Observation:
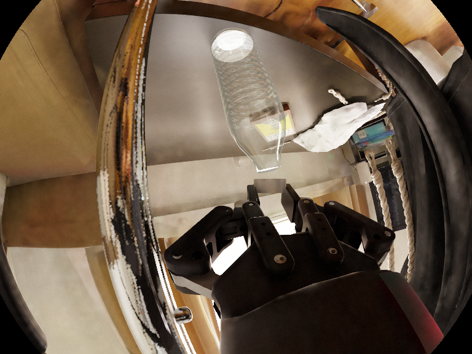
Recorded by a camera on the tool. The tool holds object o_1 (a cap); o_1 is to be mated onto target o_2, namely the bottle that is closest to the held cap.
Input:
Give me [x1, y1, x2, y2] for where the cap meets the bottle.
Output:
[210, 120, 310, 220]
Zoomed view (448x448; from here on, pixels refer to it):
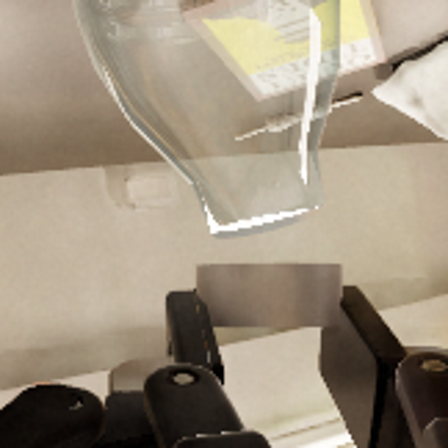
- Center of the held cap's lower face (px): (268, 265)
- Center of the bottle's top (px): (268, 221)
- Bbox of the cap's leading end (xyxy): [196, 262, 342, 267]
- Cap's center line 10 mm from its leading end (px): (268, 314)
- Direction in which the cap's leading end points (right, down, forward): [0.00, -1.00, 0.04]
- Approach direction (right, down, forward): [-0.22, -0.96, 0.18]
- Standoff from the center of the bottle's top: 10.0 mm
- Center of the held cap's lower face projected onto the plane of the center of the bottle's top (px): (256, 218)
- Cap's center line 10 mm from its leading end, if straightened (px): (280, 313)
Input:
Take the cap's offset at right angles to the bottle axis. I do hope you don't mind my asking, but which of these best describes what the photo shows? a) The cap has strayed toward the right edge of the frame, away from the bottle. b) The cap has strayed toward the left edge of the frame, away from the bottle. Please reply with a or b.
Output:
b
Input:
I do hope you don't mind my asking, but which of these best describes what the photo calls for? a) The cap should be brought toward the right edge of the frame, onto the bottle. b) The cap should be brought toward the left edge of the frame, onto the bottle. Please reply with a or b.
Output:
a
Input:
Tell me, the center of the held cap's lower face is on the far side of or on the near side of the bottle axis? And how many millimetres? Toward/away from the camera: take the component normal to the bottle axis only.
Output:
Unclear from this view: probably between 13.0 mm to the near side and 1.0 mm to the far side. I'd look again from closer, or from another side.
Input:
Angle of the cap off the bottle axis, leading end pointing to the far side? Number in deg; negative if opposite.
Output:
-5
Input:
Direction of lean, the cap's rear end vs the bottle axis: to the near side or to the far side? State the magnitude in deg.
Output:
5 degrees to the far side
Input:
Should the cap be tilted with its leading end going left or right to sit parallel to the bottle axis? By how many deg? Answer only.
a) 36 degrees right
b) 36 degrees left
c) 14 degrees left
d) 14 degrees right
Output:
c
